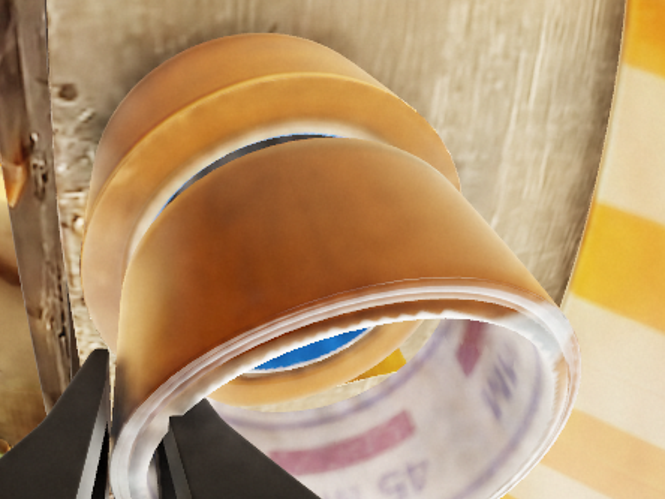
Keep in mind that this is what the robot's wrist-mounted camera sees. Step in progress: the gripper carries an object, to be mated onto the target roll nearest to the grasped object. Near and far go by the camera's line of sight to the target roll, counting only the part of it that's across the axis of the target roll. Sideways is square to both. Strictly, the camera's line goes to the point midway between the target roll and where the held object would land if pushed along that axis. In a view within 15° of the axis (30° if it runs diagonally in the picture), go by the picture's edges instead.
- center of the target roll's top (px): (285, 271)
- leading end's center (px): (307, 310)
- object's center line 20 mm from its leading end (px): (324, 371)
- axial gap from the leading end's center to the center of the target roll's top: 18.3 mm
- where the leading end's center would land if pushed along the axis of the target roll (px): (288, 266)
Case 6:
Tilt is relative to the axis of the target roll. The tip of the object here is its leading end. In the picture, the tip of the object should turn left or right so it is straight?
left
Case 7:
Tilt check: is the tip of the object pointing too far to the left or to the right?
right
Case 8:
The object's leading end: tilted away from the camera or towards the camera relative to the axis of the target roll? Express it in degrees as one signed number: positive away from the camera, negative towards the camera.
0
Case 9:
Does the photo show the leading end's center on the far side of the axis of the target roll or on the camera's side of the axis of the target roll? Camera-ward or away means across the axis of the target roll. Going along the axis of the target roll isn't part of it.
camera's side
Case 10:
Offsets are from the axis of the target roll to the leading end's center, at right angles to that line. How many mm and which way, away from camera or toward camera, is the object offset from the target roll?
1.1 mm toward the camera.
